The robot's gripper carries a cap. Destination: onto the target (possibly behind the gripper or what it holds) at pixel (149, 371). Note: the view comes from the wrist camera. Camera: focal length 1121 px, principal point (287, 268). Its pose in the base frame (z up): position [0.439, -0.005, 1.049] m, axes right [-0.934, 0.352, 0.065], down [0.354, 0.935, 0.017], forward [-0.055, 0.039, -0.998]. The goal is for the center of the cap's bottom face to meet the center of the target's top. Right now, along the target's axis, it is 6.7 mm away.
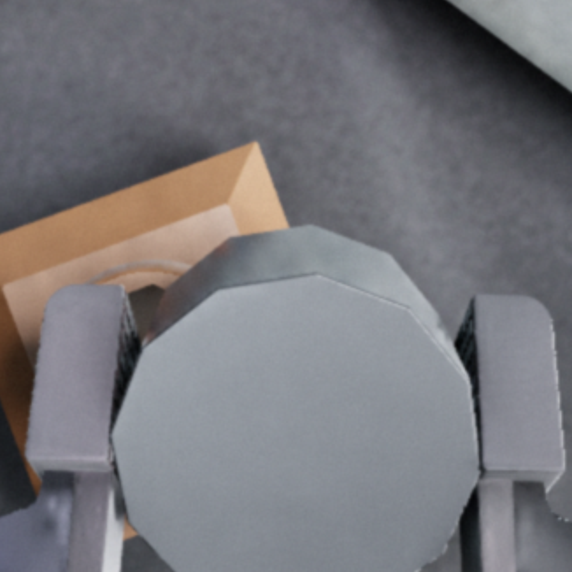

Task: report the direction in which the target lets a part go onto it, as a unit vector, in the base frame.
[0.00, 0.00, -1.00]
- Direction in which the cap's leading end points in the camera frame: [0.00, -0.24, 0.97]

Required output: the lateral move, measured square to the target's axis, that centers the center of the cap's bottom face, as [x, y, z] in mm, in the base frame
[15.6, -5.8, 0.0]

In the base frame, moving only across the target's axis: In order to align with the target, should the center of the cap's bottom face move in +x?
Yes

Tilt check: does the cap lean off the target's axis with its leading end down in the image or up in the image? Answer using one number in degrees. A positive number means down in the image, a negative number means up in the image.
-13

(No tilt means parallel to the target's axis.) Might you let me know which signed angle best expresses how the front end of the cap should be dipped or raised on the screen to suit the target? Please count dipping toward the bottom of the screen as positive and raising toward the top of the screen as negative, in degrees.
+13°
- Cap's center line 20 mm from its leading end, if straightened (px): (309, 399)
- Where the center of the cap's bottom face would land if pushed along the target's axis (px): (290, 369)
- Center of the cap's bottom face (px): (294, 376)
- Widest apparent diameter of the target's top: 211 px
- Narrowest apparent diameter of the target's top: 207 px

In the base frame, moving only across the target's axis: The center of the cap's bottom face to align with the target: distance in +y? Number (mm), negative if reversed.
-5.8

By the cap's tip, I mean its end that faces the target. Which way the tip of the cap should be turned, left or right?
It should be turned to the left.

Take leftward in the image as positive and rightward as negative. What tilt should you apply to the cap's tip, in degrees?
4°
